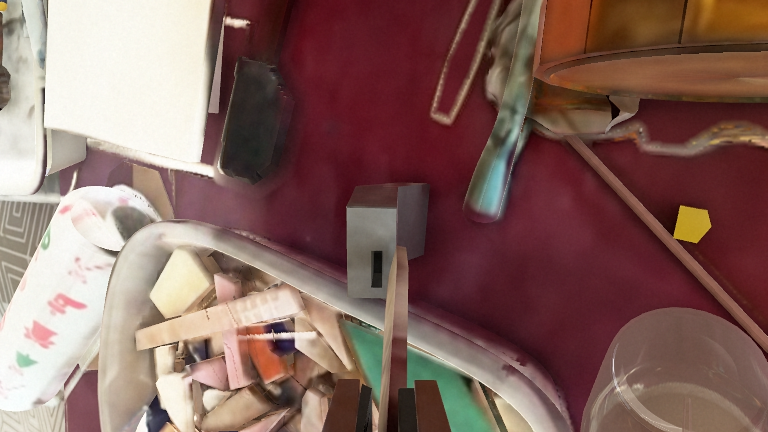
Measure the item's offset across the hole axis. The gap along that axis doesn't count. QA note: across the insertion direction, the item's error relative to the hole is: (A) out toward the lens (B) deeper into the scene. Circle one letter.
A
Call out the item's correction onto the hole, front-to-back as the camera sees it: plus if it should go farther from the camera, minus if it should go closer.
+7 mm
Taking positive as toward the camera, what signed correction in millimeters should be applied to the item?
-7 mm
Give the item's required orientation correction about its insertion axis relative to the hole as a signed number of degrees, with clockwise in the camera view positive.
-13°
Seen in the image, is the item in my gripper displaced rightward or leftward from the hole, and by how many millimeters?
Rightward, 8 mm
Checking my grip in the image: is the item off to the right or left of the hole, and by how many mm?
Right, 8 mm
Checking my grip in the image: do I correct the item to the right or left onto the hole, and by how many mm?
Left, 8 mm
